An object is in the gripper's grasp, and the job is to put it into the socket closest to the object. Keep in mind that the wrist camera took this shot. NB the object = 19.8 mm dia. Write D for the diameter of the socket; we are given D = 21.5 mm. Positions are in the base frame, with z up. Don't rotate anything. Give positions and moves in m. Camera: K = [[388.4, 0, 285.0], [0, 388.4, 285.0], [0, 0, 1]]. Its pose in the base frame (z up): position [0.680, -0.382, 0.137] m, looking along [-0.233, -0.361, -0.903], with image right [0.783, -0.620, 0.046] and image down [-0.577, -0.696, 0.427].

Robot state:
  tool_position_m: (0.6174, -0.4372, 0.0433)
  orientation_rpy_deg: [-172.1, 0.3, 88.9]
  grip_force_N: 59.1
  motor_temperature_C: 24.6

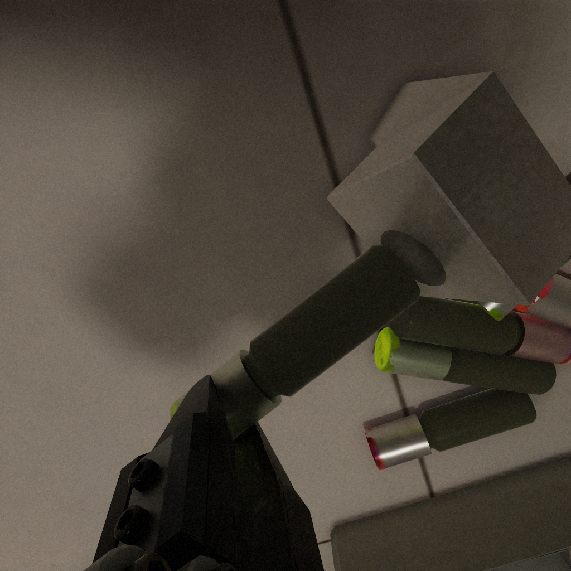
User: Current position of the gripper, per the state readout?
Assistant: (0.6174, -0.4372, 0.0433)
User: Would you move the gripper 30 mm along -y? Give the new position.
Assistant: (0.6174, -0.4672, 0.0433)
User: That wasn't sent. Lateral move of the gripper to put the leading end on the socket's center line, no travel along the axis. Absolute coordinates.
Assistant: (0.6181, -0.4369, 0.0448)
